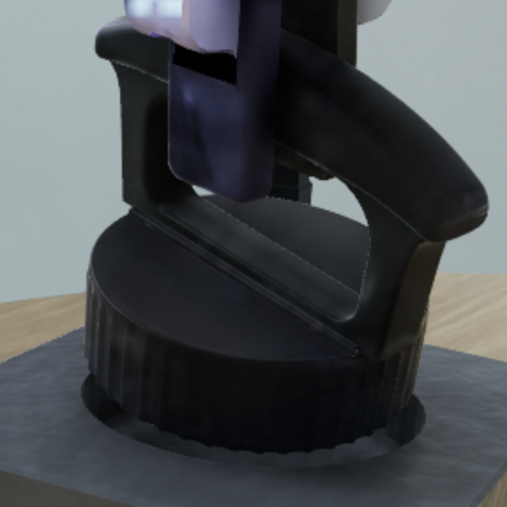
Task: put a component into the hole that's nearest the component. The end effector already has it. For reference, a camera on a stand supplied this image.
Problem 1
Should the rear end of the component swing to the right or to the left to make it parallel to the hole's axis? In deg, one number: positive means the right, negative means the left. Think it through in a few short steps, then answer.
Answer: Bottom at [252, 358]
50 mm back along its center line: [276, 132]
If it were straight, that would be at [270, 114]
The difference has a component of 7.5 px to the right
At about 5.28 px/mm, that's 7.5 / 5.28 = 1.4 mm
Its rear end leans asin(1.4 / 50) = 2° that way, so its bottom points to the left
Final answer: -2

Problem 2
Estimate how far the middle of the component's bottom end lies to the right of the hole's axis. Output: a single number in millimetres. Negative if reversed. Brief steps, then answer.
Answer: Bottom at [252, 358], hole at [256, 398]
Gap along the axis ≈ 9.1 mm
Pushed straight in, it lands at [249, 399]
Its miss has a component of 6.7 px to the left
Scale that way ≈ 4.73 px/mm
Offset = 6.7 / 4.73 = 1.4 mm
Final answer: -1.4

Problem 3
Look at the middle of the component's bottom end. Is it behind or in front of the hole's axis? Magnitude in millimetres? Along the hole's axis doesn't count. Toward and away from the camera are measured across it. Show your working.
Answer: Bottom at [252, 358], hole at [256, 398]
Gap along the axis ≈ 9.1 mm
Pushed straight in, it lands at [249, 399]
Its miss has a component of 1.6 px toward the viewer
Scale that way ≈ 1.65 px/mm
Offset = 1.6 / 1.65 = 1.0 mm
Final answer: 1.0 mm in front

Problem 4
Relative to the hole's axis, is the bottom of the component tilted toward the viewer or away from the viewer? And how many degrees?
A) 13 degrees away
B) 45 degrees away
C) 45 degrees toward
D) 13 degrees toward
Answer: A
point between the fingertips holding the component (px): [263, 173]
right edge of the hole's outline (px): [425, 411]
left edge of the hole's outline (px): [82, 383]
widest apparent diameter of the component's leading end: 332 px
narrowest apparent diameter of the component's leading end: 176 px
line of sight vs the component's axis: 58 degrees
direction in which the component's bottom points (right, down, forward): [-0.16, 0.78, 0.61]
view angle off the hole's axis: 69 degrees
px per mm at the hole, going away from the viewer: 1.6
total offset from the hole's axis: 1.7 mm
